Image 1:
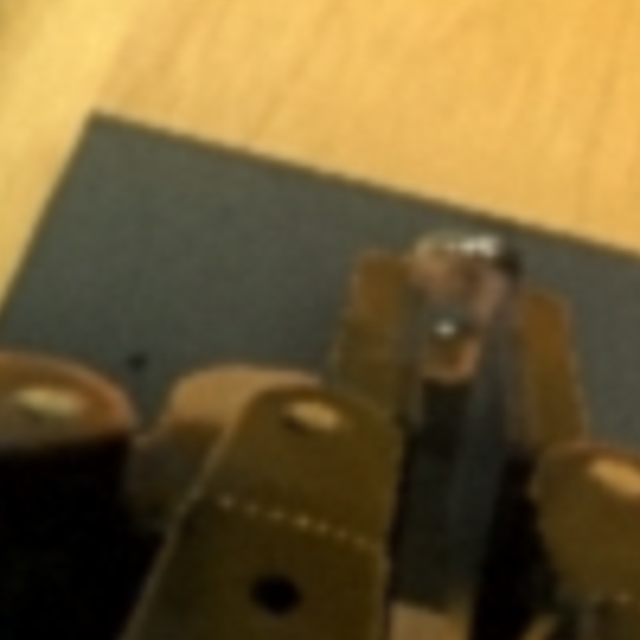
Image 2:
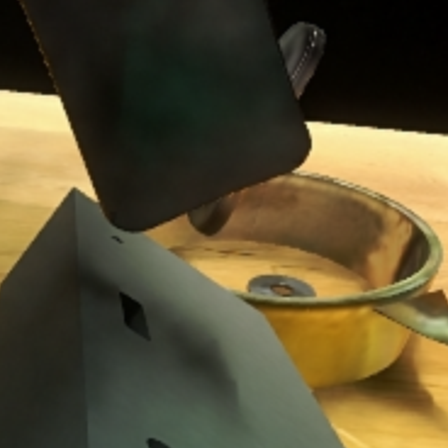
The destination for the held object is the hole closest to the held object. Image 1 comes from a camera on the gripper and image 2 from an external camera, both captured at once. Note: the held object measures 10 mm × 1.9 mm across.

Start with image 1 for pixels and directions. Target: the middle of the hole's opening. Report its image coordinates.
(410, 434)

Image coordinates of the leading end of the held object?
(430, 372)

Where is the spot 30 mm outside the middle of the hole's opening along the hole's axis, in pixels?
(463, 261)

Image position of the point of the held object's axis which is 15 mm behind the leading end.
(456, 300)

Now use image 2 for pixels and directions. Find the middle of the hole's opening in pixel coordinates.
(134, 314)

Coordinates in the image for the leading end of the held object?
(196, 228)

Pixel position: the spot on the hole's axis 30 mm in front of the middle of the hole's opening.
(294, 100)

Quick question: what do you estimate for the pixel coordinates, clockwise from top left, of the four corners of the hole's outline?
(118, 289), (142, 304), (151, 342), (125, 326)

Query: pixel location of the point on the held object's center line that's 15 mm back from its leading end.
(263, 111)

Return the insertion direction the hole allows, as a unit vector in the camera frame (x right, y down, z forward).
[-0.60, 0.80, 0.02]

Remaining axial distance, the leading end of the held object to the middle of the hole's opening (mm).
12 mm

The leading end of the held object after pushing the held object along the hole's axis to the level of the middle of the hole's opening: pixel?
(132, 314)

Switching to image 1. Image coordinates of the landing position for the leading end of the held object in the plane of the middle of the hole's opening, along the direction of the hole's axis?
(410, 436)

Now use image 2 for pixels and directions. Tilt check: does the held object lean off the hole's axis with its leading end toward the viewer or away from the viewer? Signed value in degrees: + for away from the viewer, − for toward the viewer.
3

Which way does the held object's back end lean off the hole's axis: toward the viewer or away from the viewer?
toward

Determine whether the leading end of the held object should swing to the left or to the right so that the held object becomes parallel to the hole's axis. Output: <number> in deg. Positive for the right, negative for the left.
-7

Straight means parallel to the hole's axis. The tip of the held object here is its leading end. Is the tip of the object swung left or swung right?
It's swung right.

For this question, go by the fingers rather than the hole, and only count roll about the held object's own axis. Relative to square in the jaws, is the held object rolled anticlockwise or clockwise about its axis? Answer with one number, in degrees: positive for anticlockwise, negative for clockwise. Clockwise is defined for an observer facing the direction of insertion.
3

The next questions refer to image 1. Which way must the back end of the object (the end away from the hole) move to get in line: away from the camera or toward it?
Away from the camera

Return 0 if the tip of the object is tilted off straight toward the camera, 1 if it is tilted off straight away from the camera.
1
